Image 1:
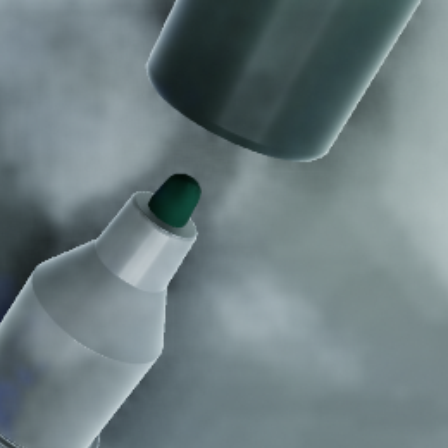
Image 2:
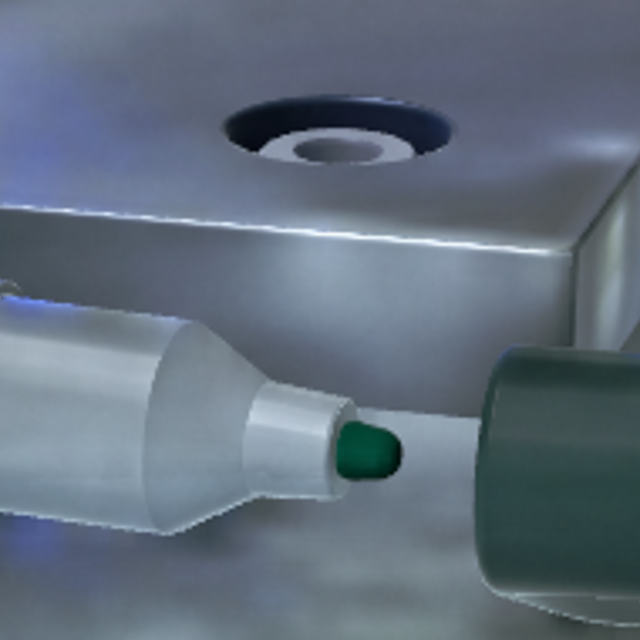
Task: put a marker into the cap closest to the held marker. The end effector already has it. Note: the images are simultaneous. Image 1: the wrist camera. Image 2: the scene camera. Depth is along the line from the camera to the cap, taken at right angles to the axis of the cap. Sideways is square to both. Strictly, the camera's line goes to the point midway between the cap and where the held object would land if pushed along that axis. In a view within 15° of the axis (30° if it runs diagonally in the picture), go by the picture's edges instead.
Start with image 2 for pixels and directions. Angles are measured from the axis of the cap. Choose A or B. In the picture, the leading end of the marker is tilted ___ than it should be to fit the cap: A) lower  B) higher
A
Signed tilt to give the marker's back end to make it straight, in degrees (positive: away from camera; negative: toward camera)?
-6°
